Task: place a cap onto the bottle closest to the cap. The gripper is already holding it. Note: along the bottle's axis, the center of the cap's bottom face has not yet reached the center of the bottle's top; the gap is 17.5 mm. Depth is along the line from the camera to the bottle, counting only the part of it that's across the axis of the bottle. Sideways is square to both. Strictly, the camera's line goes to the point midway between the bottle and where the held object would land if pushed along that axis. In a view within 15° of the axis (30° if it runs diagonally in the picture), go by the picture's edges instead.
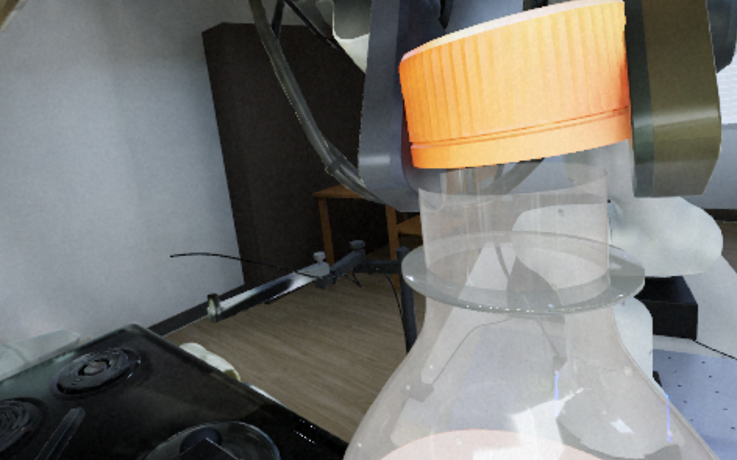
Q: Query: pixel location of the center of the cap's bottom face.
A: [515, 147]

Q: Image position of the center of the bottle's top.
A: [508, 258]

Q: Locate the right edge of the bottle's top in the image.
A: [642, 260]

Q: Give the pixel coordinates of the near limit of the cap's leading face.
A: [517, 161]

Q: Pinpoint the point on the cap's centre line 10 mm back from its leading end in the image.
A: [506, 79]

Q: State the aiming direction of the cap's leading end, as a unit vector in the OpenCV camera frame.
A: [0.20, 0.97, 0.14]

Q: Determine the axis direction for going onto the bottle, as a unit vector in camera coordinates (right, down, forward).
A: [0.15, 0.97, 0.18]

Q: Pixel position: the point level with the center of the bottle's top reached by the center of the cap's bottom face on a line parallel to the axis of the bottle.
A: [520, 258]

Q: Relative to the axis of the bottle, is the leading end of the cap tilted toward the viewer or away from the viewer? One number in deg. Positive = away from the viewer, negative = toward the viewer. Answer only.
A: 0

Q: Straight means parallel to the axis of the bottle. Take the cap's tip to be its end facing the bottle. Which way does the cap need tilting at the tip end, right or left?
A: Left
